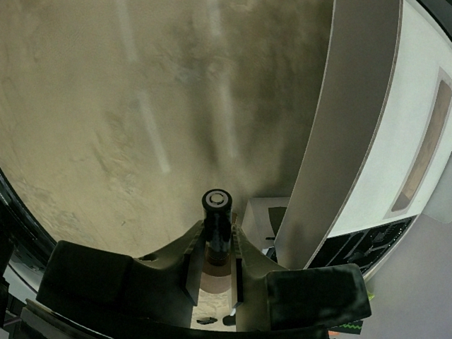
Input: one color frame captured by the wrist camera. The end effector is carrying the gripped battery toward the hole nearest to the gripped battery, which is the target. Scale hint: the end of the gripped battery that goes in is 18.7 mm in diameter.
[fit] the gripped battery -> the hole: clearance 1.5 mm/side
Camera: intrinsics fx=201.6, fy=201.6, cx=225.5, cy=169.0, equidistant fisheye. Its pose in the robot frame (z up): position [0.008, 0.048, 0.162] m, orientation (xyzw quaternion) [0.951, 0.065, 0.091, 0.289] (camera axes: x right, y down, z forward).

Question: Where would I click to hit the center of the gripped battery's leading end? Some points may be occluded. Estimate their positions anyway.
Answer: (218, 250)
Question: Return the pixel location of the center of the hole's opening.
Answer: (217, 255)
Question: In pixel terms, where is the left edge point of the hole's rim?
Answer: (205, 253)
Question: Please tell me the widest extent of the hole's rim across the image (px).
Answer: 25
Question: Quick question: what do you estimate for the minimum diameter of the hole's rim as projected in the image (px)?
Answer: 20
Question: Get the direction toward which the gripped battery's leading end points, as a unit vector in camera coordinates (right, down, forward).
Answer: [-0.02, 0.78, 0.63]
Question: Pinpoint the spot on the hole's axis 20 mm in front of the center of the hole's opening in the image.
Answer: (220, 242)
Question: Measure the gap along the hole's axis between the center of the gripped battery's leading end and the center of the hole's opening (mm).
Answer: 8.7
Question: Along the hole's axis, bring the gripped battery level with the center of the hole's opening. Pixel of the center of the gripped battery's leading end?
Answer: (217, 256)
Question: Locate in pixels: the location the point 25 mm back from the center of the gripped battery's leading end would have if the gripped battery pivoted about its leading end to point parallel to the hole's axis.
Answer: (221, 232)
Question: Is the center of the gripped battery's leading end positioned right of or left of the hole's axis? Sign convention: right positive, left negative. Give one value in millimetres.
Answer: -0.2
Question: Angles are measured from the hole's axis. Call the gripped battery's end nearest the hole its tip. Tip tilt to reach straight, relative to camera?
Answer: 6° toward the camera.
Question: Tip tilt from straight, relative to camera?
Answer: 6° away from the camera.
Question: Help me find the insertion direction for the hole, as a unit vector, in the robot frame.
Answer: [0.06, -1.00, 0.00]
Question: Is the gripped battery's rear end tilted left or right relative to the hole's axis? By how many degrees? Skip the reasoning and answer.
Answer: 5° left
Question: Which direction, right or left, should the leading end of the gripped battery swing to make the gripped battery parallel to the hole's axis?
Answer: left
